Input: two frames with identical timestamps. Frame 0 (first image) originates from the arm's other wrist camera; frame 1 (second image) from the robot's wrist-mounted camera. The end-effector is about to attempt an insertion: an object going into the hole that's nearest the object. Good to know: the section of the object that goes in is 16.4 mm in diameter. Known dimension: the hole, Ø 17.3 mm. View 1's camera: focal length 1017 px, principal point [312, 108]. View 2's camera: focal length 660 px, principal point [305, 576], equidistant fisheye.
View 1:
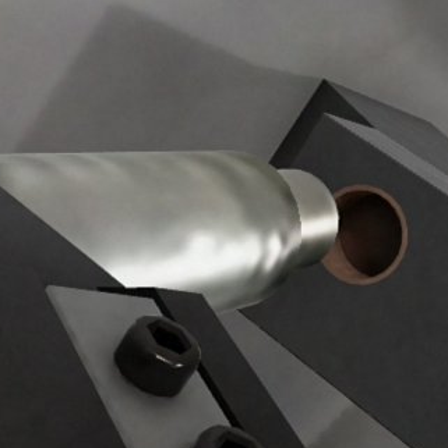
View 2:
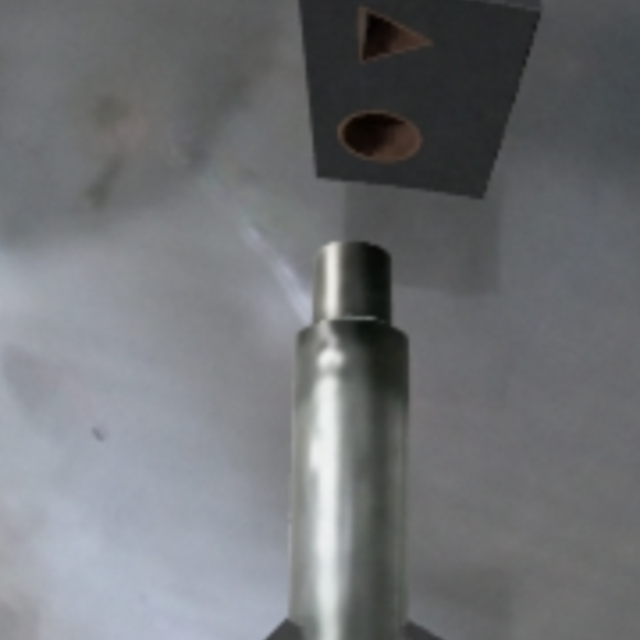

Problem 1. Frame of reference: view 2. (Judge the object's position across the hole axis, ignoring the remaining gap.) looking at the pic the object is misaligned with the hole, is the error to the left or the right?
to the left

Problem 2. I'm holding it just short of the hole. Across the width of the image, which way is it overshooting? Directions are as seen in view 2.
To the left.

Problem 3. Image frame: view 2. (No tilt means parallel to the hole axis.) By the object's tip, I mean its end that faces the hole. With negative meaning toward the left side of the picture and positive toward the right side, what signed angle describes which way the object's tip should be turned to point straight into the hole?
+7°
